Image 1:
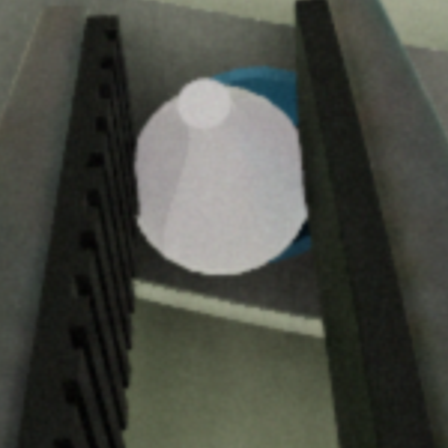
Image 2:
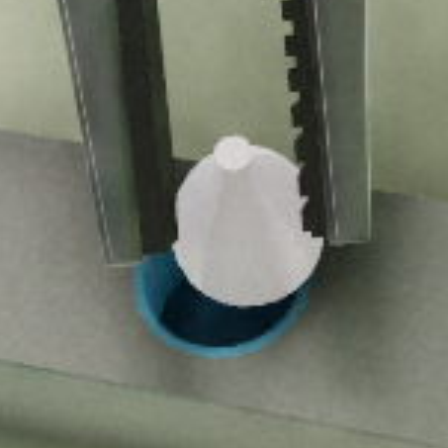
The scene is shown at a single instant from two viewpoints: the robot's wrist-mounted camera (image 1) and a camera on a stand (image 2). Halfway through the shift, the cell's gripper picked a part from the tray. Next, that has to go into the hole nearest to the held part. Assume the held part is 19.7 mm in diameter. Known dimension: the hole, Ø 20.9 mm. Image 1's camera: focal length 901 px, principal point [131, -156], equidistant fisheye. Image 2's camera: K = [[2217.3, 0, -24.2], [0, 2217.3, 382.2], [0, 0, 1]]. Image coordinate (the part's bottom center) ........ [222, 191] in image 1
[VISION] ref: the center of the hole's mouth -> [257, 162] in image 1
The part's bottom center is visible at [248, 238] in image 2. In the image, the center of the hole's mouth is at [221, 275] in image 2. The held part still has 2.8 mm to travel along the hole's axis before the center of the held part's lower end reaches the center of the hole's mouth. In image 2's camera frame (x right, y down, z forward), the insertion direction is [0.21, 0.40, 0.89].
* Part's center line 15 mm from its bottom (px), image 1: [213, 146]
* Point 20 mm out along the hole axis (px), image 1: [256, 109]
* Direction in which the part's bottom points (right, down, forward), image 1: [0.15, 0.63, 0.76]
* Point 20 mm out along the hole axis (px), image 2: [204, 204]
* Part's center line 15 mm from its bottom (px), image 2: [239, 191]
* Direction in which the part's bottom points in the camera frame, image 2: [0.19, 0.33, 0.92]
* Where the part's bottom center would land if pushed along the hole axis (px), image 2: [250, 247]
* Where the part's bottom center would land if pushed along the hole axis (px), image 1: [223, 196]
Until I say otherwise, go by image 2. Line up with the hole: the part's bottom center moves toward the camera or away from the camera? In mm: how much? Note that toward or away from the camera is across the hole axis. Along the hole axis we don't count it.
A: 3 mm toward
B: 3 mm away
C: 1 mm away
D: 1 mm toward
A
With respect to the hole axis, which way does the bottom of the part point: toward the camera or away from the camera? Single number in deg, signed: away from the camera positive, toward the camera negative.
4
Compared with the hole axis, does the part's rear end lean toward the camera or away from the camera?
Toward
